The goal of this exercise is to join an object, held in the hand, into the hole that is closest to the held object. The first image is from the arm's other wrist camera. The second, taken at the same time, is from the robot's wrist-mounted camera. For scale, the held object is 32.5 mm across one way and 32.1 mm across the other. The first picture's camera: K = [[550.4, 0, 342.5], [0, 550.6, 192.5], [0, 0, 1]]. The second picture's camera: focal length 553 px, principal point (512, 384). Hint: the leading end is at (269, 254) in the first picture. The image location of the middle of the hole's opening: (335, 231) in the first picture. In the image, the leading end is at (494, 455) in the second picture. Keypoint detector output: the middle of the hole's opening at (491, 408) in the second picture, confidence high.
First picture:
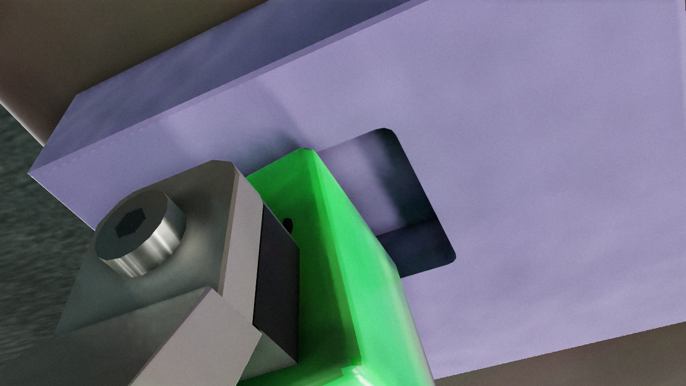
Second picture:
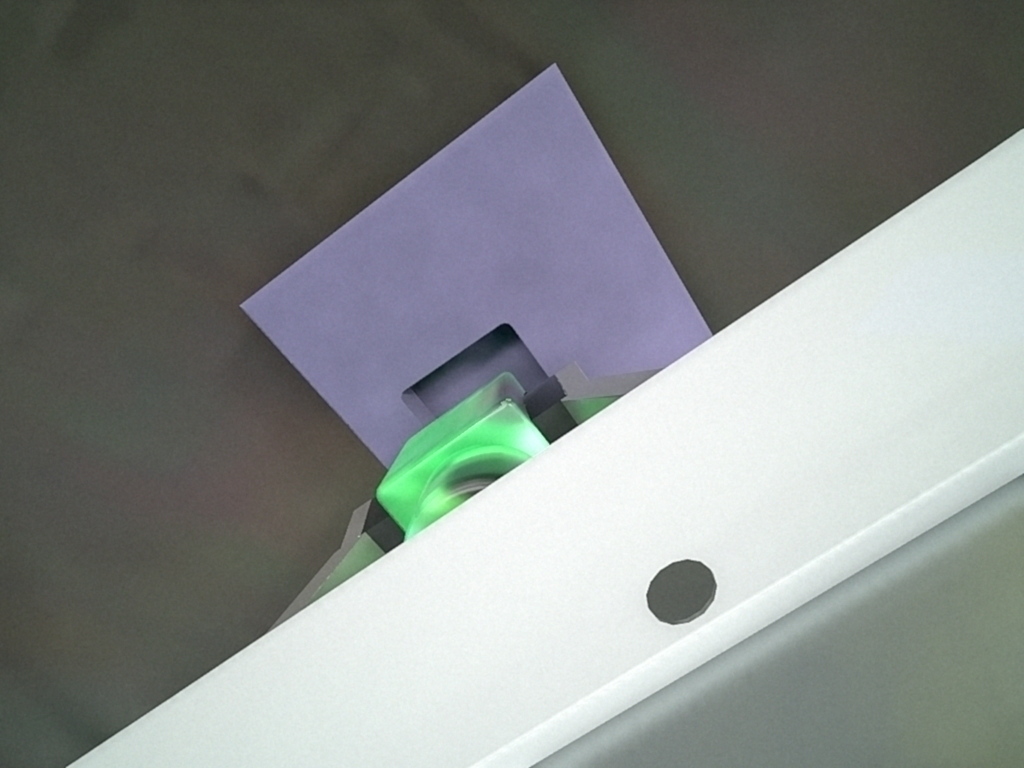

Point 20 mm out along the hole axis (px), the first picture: (334, 335)
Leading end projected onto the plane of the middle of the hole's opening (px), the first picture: (273, 227)
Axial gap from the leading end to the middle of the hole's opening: 6 mm
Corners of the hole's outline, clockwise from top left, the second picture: (397, 395), (506, 318), (580, 420), (477, 488)
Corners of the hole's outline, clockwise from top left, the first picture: (194, 199), (389, 123), (461, 260), (296, 309)
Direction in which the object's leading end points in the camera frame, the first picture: [-0.18, -0.65, 0.74]
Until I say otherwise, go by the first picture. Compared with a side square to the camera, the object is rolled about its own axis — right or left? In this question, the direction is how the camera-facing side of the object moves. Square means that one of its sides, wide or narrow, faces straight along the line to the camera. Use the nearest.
Left
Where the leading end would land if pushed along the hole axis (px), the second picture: (493, 445)
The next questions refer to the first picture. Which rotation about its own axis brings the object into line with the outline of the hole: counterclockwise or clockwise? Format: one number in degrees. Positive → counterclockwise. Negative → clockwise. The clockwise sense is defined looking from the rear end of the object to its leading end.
-1
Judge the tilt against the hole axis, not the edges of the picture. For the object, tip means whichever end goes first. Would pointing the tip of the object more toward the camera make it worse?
No
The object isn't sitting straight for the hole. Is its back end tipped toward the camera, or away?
Toward
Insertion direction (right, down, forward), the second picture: [-0.08, -0.34, 0.94]
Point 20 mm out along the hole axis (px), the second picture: (494, 442)
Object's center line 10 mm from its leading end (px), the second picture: (493, 468)
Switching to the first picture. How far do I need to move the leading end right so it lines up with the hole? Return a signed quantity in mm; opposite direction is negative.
10
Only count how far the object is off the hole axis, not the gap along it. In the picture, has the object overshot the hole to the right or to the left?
It has overshot to the left.
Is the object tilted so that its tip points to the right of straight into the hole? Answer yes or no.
no
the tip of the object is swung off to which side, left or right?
left
